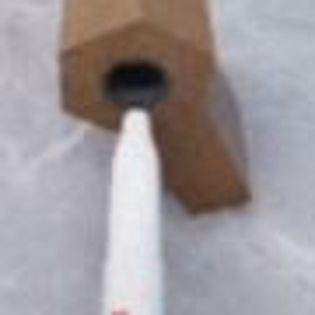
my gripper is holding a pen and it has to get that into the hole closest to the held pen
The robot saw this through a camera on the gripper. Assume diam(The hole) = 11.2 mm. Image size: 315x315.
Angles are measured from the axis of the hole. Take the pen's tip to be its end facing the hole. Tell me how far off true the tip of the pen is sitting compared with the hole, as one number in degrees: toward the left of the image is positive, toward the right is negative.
-2°
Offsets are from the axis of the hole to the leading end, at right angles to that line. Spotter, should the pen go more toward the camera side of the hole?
Yes
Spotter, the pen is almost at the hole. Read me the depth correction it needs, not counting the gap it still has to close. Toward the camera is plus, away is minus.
+2.8 mm
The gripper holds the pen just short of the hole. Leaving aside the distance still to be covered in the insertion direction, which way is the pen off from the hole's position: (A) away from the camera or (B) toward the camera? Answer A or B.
A
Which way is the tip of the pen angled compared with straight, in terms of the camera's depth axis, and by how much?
Toward the camera, 11°
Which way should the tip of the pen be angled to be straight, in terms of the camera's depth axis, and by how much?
Away from the camera, 11°
